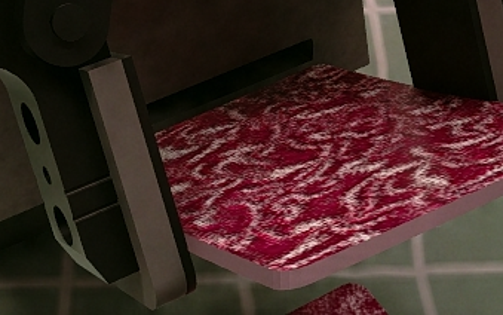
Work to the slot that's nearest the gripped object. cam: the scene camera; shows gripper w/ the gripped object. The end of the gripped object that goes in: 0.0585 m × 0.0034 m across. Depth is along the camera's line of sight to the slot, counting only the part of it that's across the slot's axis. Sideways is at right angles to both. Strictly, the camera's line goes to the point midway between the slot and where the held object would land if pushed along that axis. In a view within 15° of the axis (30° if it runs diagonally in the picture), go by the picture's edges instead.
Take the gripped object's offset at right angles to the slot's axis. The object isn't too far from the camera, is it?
Yes, it is.

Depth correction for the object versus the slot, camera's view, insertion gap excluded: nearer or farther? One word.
nearer

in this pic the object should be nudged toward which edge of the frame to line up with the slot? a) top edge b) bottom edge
a

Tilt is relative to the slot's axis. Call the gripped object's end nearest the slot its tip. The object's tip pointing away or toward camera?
away

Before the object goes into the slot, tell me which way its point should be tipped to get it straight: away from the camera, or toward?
Toward

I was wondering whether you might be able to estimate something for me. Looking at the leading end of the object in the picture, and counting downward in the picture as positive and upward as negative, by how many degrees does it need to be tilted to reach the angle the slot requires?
-8.9°
